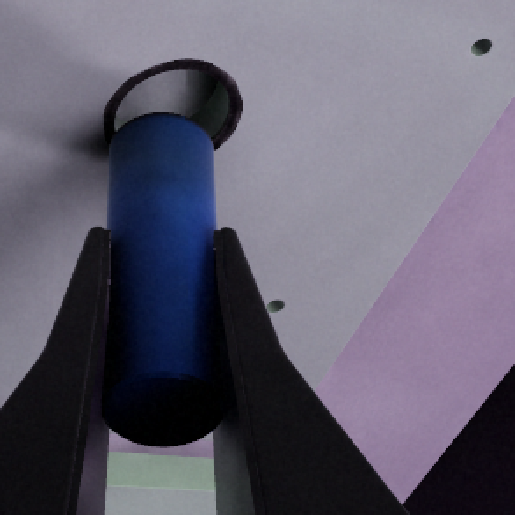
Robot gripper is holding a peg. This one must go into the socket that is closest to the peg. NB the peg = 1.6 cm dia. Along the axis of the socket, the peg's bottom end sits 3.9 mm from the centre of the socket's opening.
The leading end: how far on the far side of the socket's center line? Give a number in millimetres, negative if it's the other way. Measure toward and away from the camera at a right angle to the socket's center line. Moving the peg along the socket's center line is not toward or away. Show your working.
Leading end at [161, 149], socket at [172, 115]
Gap along the axis ≈ 3.9 mm
Pushed straight in, it lands at [156, 132]
Its miss has a component of 10.8 px farther from the camera
Scale that way ≈ 4.76 px/mm
Offset = 10.8 / 4.76 = 2.3 mm
=> 2.3
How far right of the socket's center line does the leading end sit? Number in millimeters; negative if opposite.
-3.3
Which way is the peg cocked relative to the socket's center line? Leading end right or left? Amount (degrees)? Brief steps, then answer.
Leading end at [161, 149]
30 mm back along its center line: [162, 297]
If it were straight, that would be at [207, 293]
The difference has a component of 44.1 px left
At about 7.23 px/mm, that's 44.1 / 7.23 = 6.1 mm
Its tail end leans asin(6.1 / 30) = 12° that way, so its leading end points right
=> Right, 12°
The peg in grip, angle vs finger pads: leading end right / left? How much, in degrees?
0°
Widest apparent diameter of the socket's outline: 118 px
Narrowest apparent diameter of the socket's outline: 86 px
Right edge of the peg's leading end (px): [212, 140]
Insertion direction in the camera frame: [-0.20, -0.71, 0.68]
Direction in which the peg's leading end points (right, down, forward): [0.01, -0.73, 0.69]
